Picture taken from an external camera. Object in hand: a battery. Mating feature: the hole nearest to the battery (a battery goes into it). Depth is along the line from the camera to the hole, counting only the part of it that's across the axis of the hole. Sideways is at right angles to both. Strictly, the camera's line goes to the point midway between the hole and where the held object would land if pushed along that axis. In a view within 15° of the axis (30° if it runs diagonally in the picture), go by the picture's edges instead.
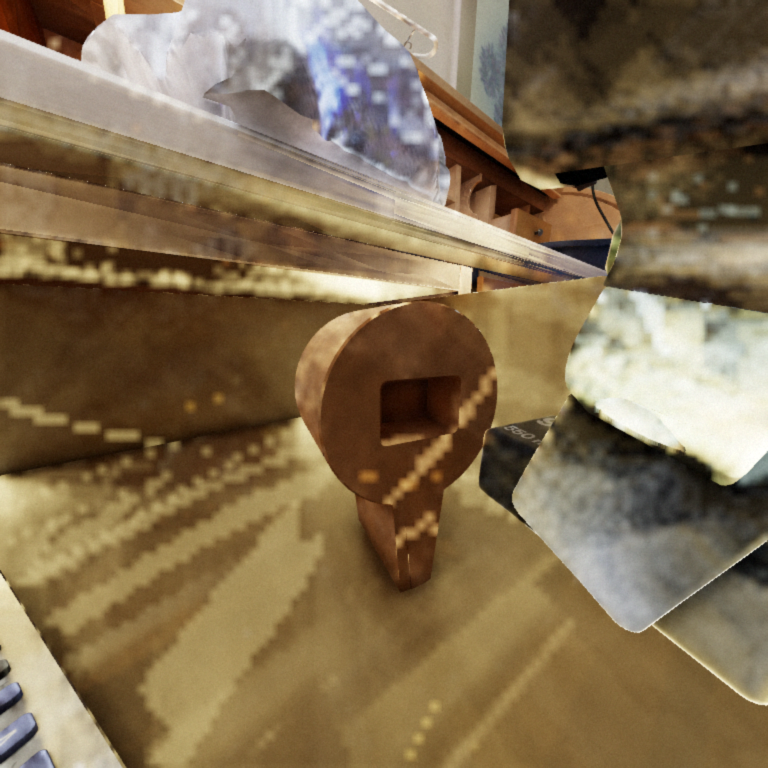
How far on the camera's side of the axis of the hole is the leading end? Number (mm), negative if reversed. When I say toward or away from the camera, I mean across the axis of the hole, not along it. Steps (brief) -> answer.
Leading end at (514, 448), hole at (422, 409)
Gap along the axis ≈ 18.6 mm
Pushed straight in, it lands at (466, 426)
Its miss has a component of 46.4 px away from the camera
Scale that way ≈ 2.46 px/mm
Offset = 46.4 / 2.46 = 18.9 mm
So: -18.9
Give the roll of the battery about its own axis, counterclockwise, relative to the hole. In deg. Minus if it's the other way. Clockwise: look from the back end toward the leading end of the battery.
1
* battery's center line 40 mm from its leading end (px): (758, 578)
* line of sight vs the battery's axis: 57 deg
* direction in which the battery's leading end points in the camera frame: [-0.42, -0.24, 0.87]
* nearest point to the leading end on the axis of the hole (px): (467, 429)
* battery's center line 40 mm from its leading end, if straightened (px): (765, 561)
